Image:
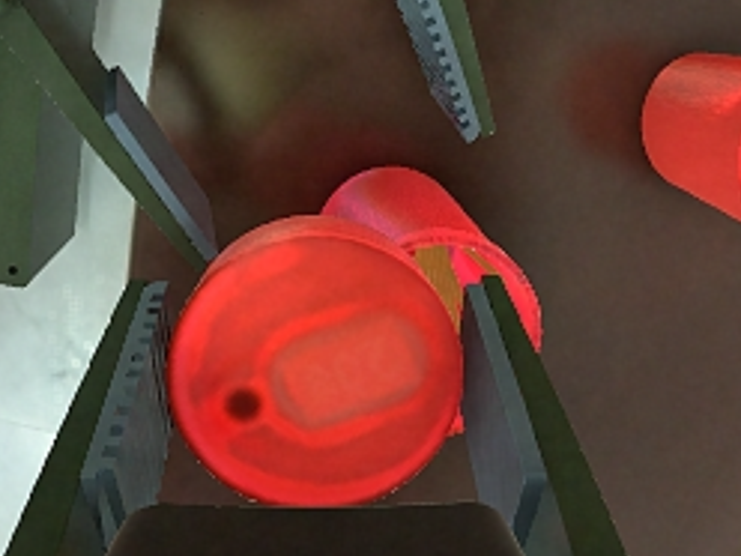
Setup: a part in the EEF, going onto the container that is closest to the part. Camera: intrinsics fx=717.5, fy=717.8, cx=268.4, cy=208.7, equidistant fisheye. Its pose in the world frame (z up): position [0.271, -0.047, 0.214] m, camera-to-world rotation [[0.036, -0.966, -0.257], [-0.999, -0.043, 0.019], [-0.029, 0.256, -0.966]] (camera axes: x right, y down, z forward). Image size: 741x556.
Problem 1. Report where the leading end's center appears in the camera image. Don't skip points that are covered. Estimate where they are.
(314, 344)

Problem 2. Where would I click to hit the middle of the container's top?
(435, 345)

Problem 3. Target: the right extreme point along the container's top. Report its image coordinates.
(541, 314)

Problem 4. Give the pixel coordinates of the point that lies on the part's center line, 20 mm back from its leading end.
(314, 379)

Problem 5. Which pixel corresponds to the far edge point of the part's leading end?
(345, 458)

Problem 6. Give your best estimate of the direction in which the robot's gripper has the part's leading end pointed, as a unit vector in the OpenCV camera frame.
[0.06, -0.11, 0.99]

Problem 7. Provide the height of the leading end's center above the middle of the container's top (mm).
9 mm

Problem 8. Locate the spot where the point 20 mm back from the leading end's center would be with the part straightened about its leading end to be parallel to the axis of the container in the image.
(317, 395)

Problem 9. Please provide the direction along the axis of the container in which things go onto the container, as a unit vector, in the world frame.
[0.00, 0.00, -1.00]

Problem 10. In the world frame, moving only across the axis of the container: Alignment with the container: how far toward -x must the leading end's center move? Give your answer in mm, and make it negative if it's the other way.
3

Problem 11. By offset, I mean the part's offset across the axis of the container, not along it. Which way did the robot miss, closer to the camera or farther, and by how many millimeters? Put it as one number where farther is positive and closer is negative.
-11 mm

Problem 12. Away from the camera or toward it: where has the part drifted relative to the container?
Toward it

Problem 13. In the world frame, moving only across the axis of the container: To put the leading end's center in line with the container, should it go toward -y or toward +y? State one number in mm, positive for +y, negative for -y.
-26

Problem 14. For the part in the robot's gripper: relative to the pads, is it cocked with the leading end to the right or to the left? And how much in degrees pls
0°

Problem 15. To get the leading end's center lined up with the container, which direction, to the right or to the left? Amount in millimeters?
Right, 24 mm

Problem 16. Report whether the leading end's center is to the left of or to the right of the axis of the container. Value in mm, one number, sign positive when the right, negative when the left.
-24

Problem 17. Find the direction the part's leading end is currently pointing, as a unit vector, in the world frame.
[-0.15, -0.04, -0.99]

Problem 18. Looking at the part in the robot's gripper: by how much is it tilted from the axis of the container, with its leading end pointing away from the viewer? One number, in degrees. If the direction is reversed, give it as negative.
9

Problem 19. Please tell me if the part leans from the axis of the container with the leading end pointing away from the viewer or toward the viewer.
Away

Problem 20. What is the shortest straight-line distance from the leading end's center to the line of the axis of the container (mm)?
26 mm
